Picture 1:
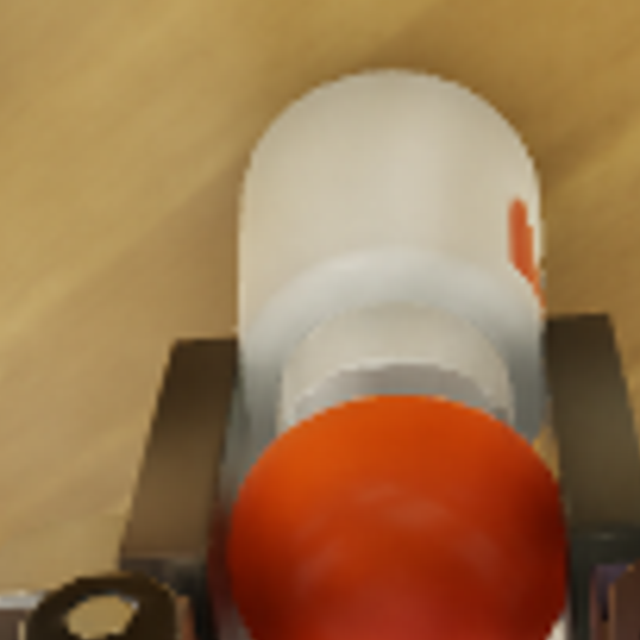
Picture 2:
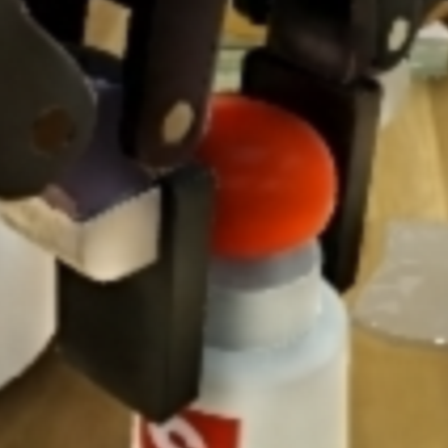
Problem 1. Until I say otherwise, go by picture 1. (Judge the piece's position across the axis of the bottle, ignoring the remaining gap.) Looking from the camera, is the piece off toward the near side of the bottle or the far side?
Far side

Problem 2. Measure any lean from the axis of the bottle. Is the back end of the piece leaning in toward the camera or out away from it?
toward

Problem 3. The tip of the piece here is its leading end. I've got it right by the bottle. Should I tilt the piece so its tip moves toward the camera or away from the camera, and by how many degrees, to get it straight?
Tip toward the camera, 4°
